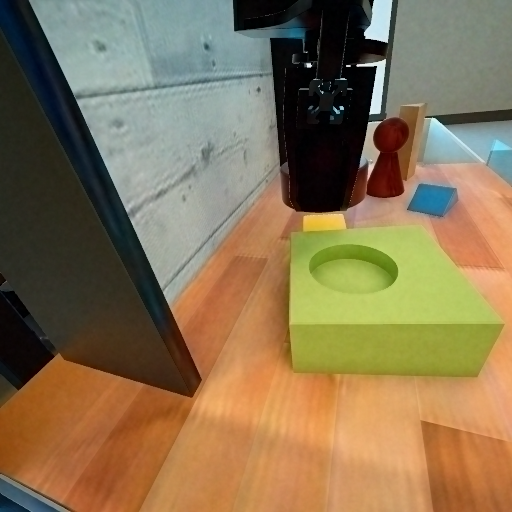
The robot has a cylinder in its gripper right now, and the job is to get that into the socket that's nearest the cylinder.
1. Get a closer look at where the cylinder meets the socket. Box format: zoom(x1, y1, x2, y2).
zoom(220, 150, 430, 360)
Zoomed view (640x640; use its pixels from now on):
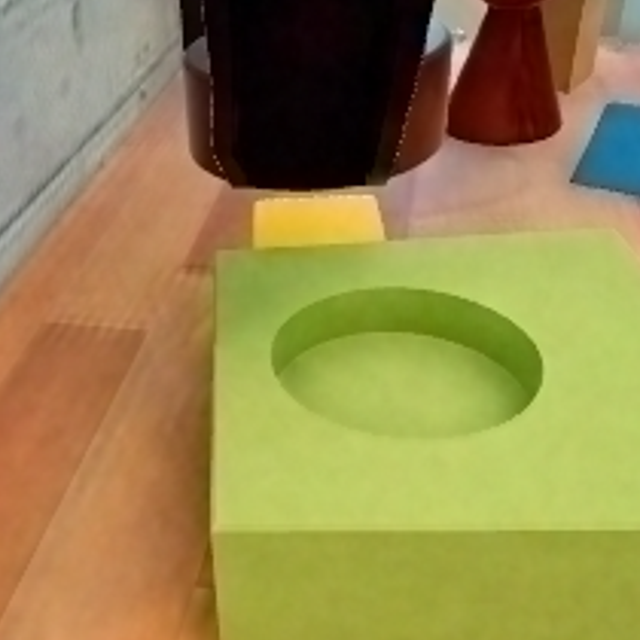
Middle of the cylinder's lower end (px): x=312, y=141
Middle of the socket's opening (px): x=400, y=353
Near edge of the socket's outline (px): x=404, y=438
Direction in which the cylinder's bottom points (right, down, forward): [0.14, 0.83, 0.54]
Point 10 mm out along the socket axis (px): x=404, y=302
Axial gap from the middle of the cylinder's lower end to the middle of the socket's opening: 0.0302 m
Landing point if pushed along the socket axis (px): x=311, y=296
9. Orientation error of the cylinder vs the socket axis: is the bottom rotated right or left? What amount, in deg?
Right, 0.6°
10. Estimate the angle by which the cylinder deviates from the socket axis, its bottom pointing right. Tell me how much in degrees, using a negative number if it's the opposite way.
+0.6
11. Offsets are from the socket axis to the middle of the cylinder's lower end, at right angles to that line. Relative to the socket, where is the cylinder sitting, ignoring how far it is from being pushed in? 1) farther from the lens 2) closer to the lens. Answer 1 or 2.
1
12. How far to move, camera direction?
17.1 mm toward the camera.
